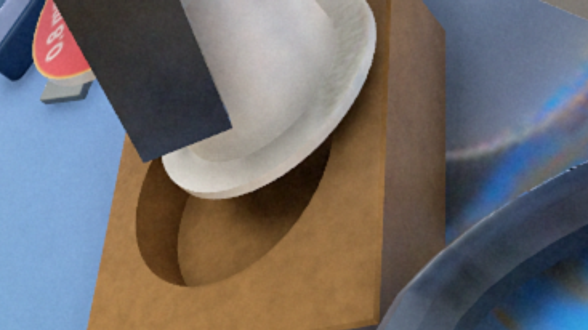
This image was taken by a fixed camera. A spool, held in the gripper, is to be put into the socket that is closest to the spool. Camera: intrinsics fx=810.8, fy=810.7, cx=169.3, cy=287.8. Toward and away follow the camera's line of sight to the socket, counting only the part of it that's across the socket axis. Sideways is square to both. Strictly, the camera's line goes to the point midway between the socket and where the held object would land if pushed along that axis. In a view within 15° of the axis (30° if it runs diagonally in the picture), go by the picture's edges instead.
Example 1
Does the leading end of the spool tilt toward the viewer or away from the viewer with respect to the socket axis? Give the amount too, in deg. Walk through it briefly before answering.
Leading end at (262, 90)
20 mm back along its center line: (198, 25)
If it were straight, that would be at (197, 30)
The difference has a component of 2.9 px away from the viewer
At about 2.8 px/mm, that's 2.9 / 2.8 = 1.0 mm
Its rear end leans asin(1.0 / 20) = 3° that way, so its leading end points toward the viewer
So: Toward, 3°

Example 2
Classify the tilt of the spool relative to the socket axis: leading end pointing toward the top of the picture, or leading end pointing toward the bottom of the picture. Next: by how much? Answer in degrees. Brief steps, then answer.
Leading end at (262, 90)
20 mm back along its center line: (198, 25)
If it were straight, that would be at (197, 30)
The difference has a component of 5.4 px toward the top of the picture
At about 5.66 px/mm, that's 5.4 / 5.66 = 1.0 mm
Its rear end leans asin(1.0 / 20) = 3° that way, so its leading end points toward the bottom of the picture
So: Down, 3°

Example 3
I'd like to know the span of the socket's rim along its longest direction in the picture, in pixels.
256 px

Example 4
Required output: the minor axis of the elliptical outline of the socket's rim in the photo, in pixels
155 px

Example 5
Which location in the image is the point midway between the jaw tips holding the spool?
(162, 42)

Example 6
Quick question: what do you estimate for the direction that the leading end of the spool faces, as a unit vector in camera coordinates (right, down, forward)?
[0.66, 0.45, 0.60]

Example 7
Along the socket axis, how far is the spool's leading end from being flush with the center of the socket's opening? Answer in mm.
3.3 mm

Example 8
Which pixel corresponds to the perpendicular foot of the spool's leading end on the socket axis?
(215, 163)

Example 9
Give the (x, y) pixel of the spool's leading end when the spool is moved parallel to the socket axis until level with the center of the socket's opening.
(272, 99)
